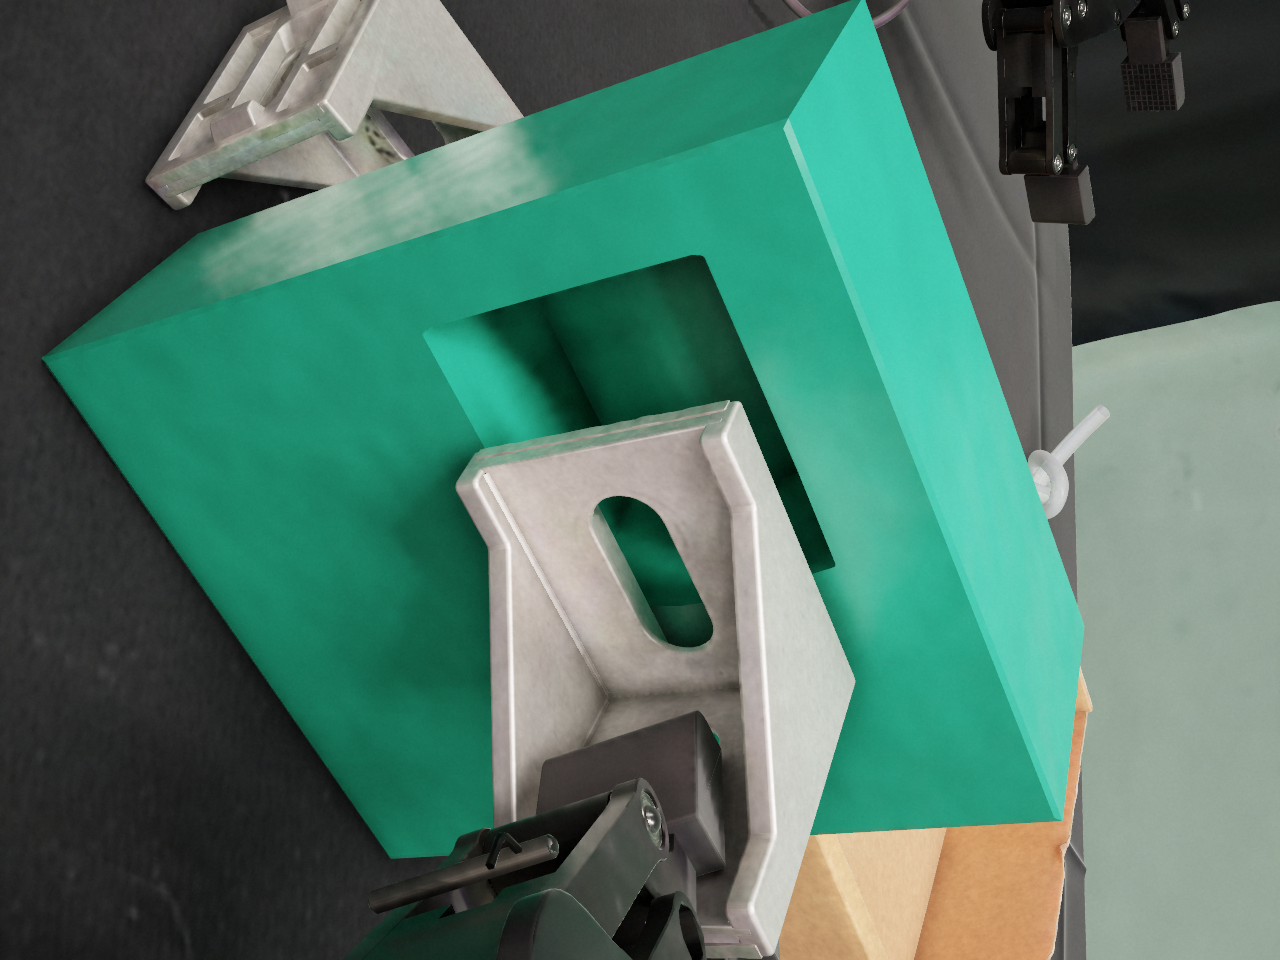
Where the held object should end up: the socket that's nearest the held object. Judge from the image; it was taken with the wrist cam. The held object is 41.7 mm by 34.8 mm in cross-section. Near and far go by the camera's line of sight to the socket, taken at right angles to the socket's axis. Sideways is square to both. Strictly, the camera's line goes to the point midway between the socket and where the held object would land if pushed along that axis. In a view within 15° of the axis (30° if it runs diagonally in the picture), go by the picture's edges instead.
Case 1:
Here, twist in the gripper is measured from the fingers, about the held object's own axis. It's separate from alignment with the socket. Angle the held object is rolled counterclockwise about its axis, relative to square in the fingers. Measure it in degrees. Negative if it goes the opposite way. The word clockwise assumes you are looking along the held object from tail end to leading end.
0
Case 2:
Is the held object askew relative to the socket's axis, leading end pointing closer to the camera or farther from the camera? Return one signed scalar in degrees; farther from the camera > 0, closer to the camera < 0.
-1
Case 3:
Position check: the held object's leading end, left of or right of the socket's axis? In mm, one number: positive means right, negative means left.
9.7
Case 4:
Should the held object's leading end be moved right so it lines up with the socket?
no
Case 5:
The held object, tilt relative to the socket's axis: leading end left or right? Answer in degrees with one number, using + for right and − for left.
1
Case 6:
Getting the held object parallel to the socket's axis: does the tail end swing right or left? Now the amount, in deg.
right, 1°
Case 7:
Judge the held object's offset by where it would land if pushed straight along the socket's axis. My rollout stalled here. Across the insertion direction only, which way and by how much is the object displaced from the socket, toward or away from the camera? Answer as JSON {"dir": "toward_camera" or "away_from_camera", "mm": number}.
{"dir": "away_from_camera", "mm": 10.1}
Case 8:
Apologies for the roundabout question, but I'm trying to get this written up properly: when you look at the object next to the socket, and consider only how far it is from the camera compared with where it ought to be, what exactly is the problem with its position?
It's too far from the camera
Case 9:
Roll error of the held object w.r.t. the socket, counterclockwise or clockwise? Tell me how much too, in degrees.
0°
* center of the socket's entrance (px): (634, 456)
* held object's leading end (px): (676, 558)
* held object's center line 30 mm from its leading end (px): (583, 739)
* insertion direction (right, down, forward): [0.31, -0.57, 0.76]
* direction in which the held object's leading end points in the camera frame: [0.33, -0.57, 0.75]
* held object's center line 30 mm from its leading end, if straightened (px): (590, 739)
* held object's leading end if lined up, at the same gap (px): (631, 460)
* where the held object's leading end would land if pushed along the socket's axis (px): (678, 554)
